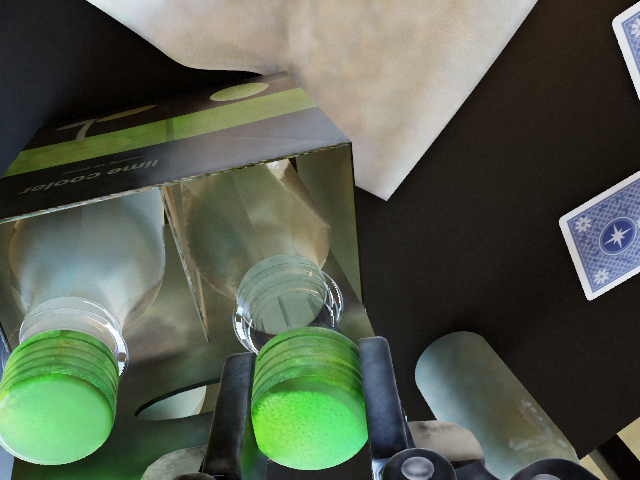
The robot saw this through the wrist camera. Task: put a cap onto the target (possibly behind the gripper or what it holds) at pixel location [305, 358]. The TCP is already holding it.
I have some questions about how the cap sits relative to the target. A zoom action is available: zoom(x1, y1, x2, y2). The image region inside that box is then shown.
zoom(250, 300, 430, 480)
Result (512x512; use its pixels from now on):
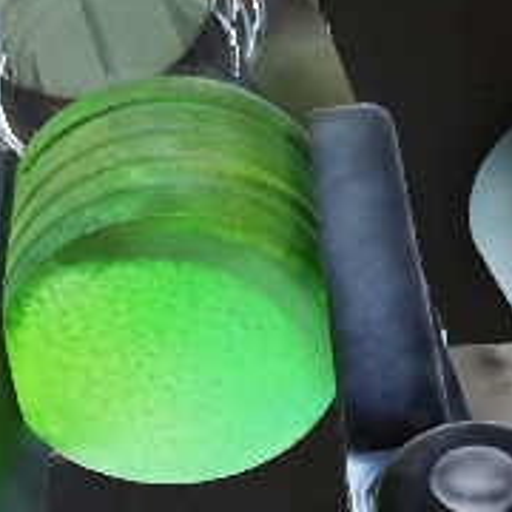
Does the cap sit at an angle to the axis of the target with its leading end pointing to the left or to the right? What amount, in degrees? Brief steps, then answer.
Leading end at (170, 206)
10 mm back along its center line: (171, 290)
If it were straight, that would be at (199, 286)
The difference has a component of 27.5 px to the left
At about 13.4 px/mm, that's 27.5 / 13.4 = 2.1 mm
Its back end leans asin(2.1 / 10) = 12° that way, so its leading end points to the right
So: 12° right
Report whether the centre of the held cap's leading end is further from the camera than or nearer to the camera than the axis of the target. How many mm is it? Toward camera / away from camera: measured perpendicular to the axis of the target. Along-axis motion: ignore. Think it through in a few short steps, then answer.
Leading end at (170, 206), target at (156, 167)
Gap along the axis ≈ 5.1 mm
Pushed straight on, it lands at (157, 170)
Its miss has a component of 2.6 px further from the camera
Scale that way ≈ 9.84 px/mm
Offset = 2.6 / 9.84 = 0.3 mm
So: 0.3 mm further
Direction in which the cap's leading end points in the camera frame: [-0.02, -0.44, 0.90]
